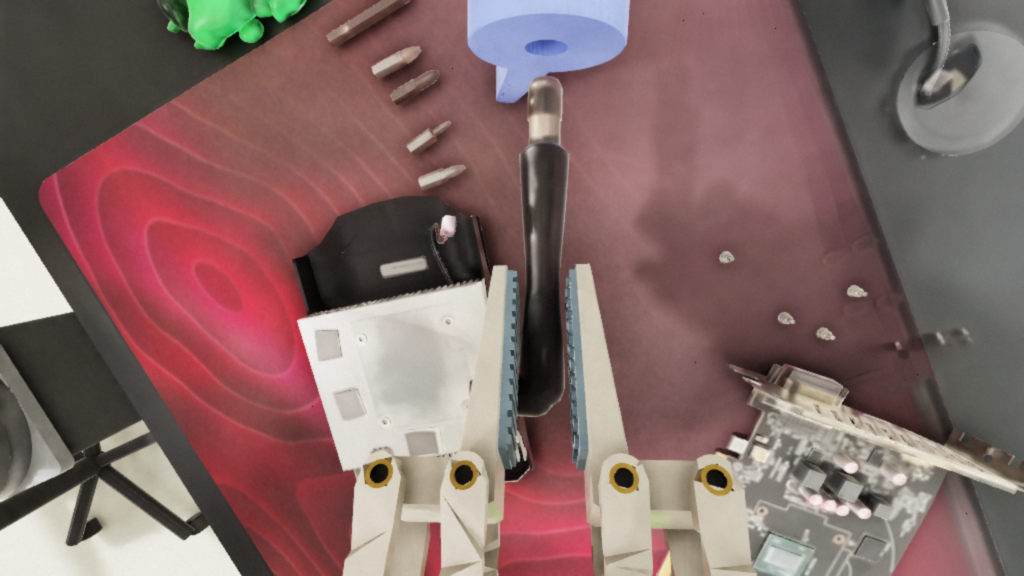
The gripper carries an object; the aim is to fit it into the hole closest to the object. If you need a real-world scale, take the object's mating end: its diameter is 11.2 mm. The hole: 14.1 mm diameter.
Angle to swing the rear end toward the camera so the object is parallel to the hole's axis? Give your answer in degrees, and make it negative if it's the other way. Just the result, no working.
-10
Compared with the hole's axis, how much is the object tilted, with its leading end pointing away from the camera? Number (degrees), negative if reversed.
10
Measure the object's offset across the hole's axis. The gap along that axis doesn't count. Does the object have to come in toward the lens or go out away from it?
out
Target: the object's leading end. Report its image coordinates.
(545, 82)
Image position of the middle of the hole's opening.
(546, 48)
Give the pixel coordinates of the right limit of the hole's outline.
(568, 48)
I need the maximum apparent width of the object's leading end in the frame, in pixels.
32
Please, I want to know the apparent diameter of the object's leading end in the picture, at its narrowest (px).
15
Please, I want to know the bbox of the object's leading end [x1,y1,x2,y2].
[529, 74, 561, 89]
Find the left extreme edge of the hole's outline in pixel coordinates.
(524, 48)
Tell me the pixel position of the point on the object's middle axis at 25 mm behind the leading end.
(543, 159)
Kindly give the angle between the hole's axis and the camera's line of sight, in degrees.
71
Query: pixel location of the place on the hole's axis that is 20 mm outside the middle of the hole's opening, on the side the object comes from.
(544, 112)
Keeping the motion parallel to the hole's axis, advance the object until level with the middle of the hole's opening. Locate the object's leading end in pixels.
(546, 43)
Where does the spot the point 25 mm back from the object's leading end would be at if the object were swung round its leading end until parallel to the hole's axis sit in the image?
(542, 162)
